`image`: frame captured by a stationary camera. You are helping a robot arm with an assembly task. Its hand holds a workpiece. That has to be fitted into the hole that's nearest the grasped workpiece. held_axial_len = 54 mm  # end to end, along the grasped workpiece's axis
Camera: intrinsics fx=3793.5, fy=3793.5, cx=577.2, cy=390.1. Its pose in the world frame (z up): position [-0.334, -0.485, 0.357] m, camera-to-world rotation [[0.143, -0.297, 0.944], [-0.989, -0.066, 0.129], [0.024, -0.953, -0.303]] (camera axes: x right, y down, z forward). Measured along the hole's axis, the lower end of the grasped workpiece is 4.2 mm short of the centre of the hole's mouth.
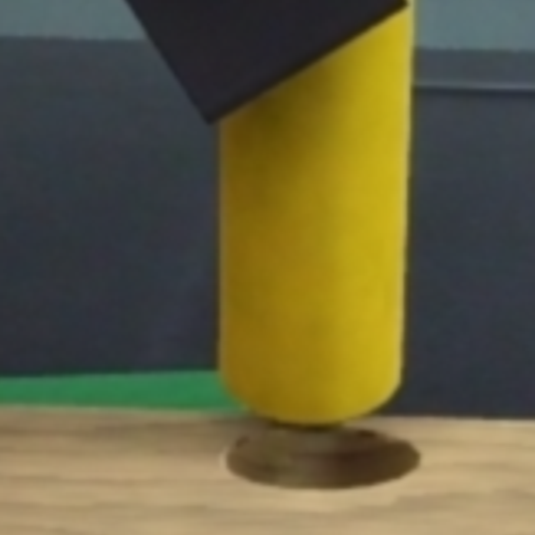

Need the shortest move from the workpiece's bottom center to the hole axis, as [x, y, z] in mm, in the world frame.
[-8.2, -2.7, 0.0]
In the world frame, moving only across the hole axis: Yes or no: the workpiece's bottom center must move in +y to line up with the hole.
No
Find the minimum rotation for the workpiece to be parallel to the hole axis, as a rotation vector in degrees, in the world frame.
[-4, 16, 0]
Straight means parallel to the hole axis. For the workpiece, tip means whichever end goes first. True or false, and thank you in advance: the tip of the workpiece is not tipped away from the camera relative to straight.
False
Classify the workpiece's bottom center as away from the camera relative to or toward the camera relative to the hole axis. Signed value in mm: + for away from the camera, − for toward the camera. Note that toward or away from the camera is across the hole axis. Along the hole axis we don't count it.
+9
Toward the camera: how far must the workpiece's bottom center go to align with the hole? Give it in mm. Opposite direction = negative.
+9
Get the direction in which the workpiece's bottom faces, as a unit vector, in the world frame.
[0.28, 0.07, -0.96]
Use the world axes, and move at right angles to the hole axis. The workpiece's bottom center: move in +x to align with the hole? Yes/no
No
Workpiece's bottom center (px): (309, 380)
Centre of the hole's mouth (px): (320, 457)
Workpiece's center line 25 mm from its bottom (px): (314, 131)
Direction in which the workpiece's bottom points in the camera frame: [-0.06, 0.82, 0.56]
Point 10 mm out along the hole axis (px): (320, 344)
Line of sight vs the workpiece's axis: 55.6°
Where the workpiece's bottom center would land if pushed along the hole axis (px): (309, 426)
